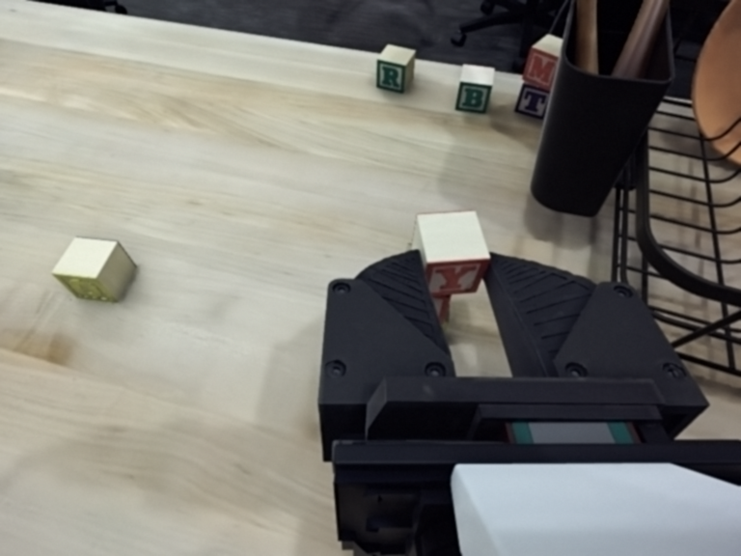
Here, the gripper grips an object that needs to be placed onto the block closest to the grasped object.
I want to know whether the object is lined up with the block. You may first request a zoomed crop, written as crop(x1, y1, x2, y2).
crop(390, 200, 530, 340)
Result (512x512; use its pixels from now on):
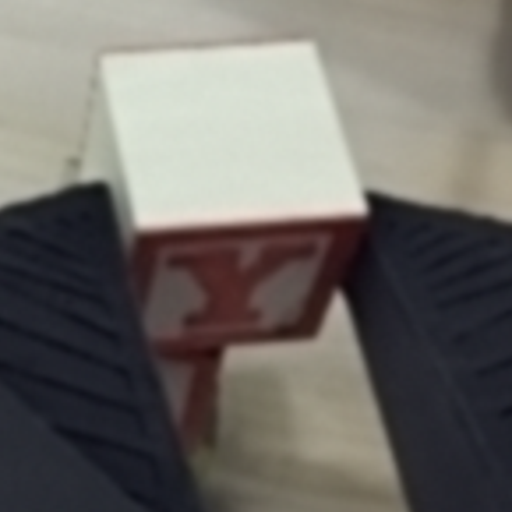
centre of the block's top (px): (141, 253)
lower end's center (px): (192, 259)
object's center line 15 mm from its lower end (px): (210, 196)
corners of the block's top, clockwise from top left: (65, 155), (256, 195), (224, 360), (20, 314)
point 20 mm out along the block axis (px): (158, 167)
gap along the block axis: 4.2 mm
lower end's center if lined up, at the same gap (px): (144, 236)
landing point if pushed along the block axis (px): (188, 276)
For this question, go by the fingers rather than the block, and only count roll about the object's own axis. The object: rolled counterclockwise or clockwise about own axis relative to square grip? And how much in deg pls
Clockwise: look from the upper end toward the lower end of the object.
5.5° counterclockwise
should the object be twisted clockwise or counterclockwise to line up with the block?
clockwise
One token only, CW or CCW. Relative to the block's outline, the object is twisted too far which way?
CCW
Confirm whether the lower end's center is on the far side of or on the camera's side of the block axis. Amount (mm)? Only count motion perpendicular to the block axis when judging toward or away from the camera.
2.3 mm to the camera's side
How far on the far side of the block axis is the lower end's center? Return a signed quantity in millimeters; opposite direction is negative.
-2.3
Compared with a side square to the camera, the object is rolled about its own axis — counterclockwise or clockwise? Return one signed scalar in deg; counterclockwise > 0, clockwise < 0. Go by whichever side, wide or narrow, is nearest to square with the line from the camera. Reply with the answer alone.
24.0
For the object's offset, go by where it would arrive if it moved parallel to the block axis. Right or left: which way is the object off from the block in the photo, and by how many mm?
Right, 7.3 mm
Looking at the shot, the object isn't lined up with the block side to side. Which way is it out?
Right
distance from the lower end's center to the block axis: 7.7 mm
